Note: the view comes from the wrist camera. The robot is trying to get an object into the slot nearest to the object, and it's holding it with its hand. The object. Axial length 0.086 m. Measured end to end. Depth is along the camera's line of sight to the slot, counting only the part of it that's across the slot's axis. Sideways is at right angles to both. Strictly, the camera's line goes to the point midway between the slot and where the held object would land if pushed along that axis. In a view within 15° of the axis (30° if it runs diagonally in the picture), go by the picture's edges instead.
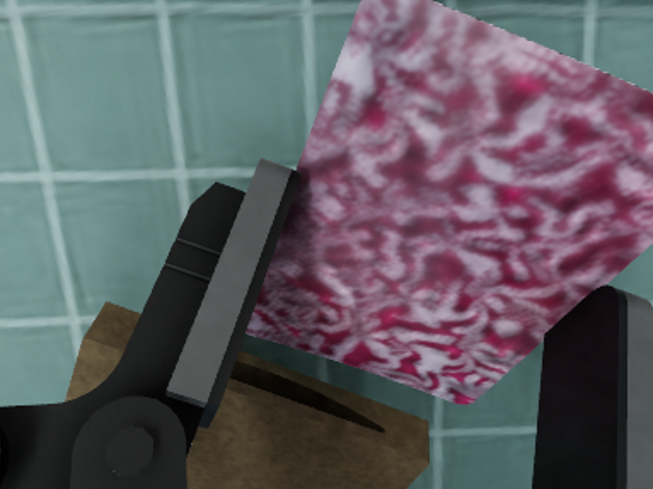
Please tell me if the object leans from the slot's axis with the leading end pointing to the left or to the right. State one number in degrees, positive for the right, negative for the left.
0

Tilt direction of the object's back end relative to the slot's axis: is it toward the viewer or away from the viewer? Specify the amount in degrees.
Toward, 12°

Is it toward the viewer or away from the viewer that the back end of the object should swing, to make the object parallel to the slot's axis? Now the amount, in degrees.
Away, 12°

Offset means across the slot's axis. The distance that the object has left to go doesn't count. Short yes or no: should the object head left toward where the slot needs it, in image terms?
Yes

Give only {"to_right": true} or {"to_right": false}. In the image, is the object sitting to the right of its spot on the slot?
{"to_right": true}
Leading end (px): [353, 368]
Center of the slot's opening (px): [269, 382]
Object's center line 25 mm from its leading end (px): [395, 310]
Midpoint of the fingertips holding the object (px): [437, 266]
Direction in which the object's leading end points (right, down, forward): [-0.33, 0.64, 0.69]
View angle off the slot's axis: 40°
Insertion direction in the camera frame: [-0.41, 0.74, 0.53]
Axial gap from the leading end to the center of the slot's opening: 14.9 mm
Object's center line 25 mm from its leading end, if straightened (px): [404, 294]
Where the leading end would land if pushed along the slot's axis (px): [328, 405]
